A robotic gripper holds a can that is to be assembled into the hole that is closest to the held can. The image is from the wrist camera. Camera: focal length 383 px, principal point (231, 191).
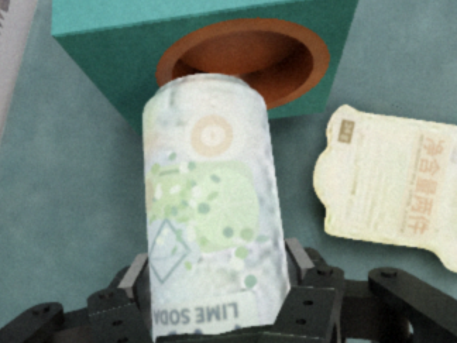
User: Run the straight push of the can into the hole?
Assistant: Not yet. Move the can 18.0 mm right and 9.1 mm toward the camera. Then guide it straight in.
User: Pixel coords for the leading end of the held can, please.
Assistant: (203, 98)
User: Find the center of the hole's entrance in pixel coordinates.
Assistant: (242, 76)
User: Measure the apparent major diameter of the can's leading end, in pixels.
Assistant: 99 px
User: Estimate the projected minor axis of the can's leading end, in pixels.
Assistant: 48 px
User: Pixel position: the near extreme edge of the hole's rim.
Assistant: (242, 30)
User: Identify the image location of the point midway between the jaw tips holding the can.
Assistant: (219, 269)
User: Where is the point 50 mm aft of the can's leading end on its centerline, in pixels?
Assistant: (213, 206)
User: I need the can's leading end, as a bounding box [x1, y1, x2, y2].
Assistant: [153, 71, 252, 119]
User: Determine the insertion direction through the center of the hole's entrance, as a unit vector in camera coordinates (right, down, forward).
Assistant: [-0.09, -0.96, 0.25]
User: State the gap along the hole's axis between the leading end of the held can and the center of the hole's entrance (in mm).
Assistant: 3.7 mm
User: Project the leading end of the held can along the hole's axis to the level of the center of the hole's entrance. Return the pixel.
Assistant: (203, 91)
